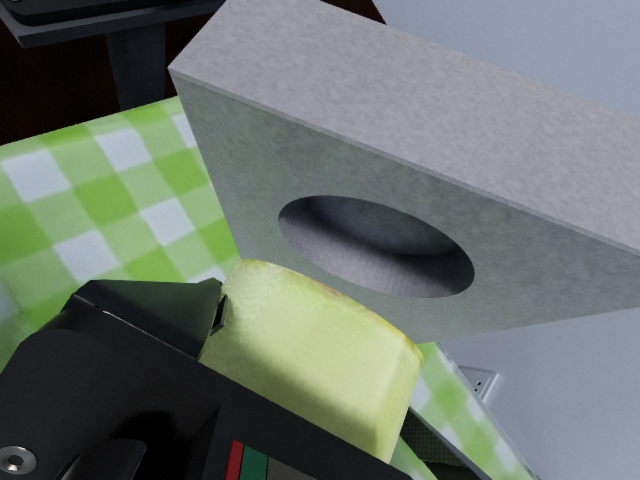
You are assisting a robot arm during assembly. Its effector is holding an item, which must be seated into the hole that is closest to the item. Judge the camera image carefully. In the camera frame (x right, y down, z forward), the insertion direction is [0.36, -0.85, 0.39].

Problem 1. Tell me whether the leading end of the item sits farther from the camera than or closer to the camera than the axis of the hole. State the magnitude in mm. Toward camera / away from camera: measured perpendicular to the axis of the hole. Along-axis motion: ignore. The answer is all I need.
Farther, 3.2 mm
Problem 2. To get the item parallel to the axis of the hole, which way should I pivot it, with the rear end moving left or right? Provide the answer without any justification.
Right
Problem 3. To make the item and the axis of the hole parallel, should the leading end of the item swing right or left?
Left
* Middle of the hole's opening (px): (367, 256)
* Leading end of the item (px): (324, 315)
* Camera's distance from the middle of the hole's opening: 13.8 cm
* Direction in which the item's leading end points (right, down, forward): [0.46, -0.80, 0.39]
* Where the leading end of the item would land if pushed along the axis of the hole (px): (347, 252)
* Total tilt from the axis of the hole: 6°
